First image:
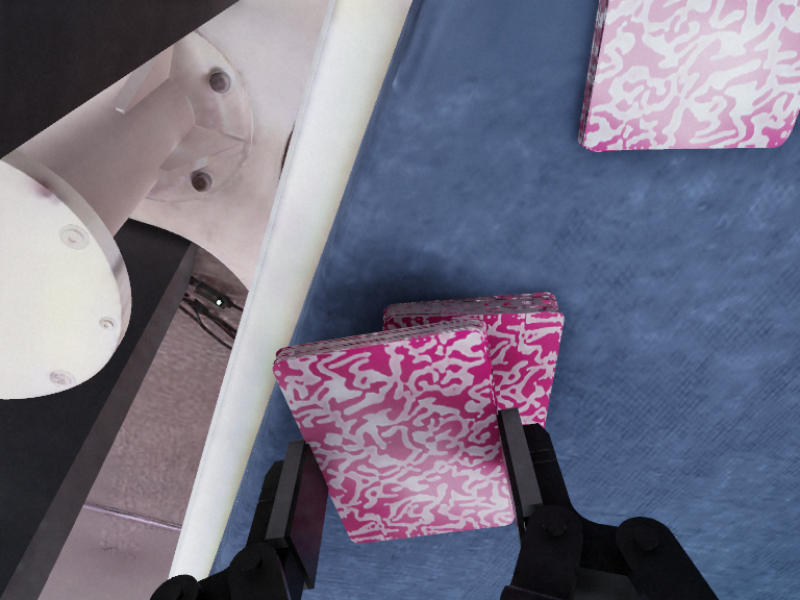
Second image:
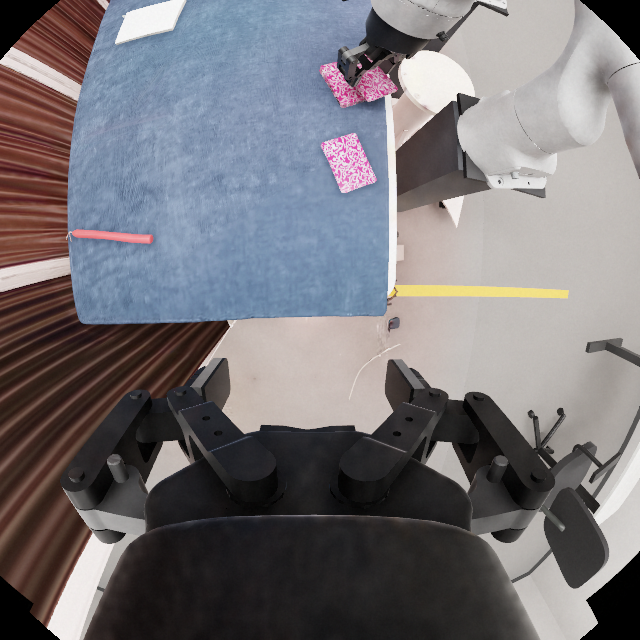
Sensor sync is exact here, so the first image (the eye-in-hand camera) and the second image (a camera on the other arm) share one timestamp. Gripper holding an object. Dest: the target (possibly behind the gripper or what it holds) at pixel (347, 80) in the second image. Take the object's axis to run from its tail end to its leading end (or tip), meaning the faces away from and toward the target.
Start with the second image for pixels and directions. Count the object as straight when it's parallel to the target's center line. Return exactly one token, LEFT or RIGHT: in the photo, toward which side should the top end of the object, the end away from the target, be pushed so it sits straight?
LEFT
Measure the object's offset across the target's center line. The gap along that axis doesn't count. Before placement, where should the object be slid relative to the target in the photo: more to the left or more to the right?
It should be slid more to the left.
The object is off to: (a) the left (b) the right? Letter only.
b
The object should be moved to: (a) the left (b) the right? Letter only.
a
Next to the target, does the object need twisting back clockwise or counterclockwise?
clockwise
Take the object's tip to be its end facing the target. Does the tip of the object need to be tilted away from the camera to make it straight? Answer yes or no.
yes
